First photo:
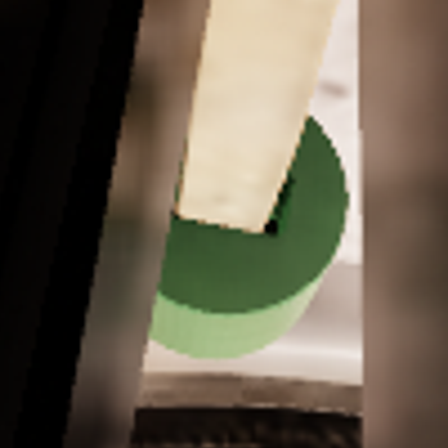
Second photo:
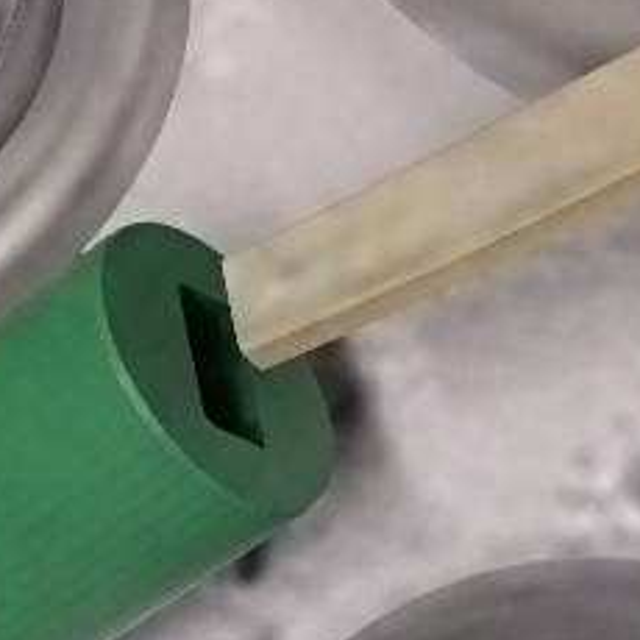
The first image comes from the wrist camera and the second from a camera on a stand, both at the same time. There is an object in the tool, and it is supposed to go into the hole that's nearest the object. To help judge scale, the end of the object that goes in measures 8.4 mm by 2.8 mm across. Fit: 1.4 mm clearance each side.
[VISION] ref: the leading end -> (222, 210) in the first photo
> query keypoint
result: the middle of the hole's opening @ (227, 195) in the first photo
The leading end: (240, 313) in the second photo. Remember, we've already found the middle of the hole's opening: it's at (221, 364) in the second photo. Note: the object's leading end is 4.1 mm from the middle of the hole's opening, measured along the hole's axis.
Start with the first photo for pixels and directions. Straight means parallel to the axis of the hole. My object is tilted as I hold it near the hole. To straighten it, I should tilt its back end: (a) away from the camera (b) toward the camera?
b

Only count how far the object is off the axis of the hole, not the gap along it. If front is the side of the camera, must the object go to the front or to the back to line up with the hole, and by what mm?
To the back, 2.6 mm.

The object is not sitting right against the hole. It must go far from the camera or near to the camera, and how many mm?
Far from the camera, by 2.6 mm.

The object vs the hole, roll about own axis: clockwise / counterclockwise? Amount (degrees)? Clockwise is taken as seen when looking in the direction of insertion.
2 degrees clockwise

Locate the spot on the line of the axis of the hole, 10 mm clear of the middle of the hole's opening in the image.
(234, 162)

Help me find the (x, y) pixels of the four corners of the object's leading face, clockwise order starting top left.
(181, 187), (269, 205), (263, 233), (174, 215)

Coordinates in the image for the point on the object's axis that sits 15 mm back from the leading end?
(240, 121)

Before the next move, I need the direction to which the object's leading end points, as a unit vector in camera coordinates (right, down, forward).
[-0.12, 0.60, 0.79]

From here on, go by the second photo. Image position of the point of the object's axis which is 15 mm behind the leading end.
(449, 209)

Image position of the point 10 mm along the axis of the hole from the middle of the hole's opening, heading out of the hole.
(337, 282)

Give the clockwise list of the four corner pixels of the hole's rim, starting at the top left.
(176, 279), (235, 310), (266, 450), (205, 421)

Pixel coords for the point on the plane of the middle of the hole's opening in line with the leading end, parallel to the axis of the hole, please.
(193, 347)

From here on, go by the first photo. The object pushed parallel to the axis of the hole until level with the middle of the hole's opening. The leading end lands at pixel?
(219, 222)

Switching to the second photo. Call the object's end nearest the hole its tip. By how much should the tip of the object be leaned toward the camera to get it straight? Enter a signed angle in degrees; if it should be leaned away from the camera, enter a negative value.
-9°

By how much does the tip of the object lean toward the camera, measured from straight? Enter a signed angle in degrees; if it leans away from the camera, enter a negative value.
9°

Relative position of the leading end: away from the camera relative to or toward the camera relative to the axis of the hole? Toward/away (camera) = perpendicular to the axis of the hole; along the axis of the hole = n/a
toward

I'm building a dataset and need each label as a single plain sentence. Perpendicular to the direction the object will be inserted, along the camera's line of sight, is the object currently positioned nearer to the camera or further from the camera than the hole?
It is positioned nearer to the camera.
